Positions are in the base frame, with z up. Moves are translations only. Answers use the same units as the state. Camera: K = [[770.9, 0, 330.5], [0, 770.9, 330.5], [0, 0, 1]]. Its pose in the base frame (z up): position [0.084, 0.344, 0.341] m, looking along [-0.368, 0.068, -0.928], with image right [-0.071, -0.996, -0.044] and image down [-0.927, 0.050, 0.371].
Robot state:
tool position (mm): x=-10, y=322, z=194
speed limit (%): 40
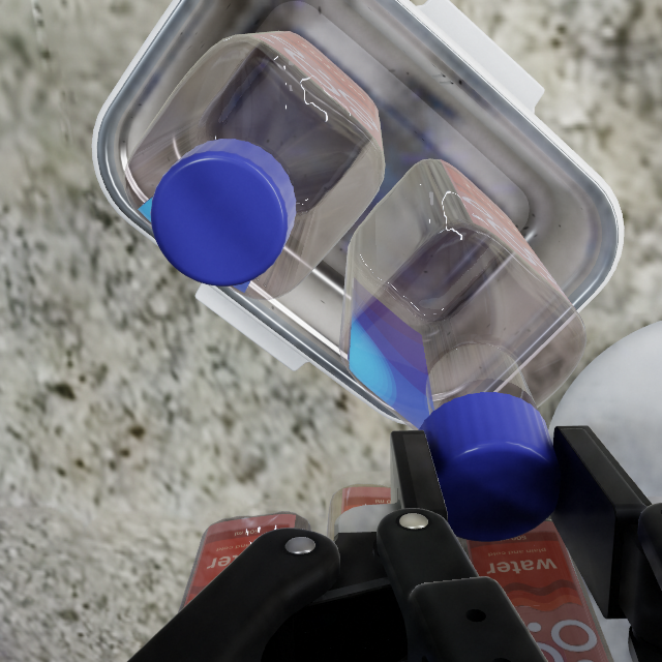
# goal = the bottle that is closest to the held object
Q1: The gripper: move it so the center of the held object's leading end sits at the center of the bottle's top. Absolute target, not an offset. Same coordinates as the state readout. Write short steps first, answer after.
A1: Now at x=-10, y=322, z=194
Move by x=1, y=-2, z=-7
x: -10 + 1 = -9
y: 322 - 2 = 320
z: 194 - 7 = 187
=> x=-9, y=320, z=187
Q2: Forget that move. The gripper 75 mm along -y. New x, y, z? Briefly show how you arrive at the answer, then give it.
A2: Now at x=-10, y=322, z=194
Move by x=0, y=-75, z=0
x: -10 + 0 = -10
y: 322 - 75 = 247
z: 194 + 0 = 194
=> x=-10, y=247, z=194
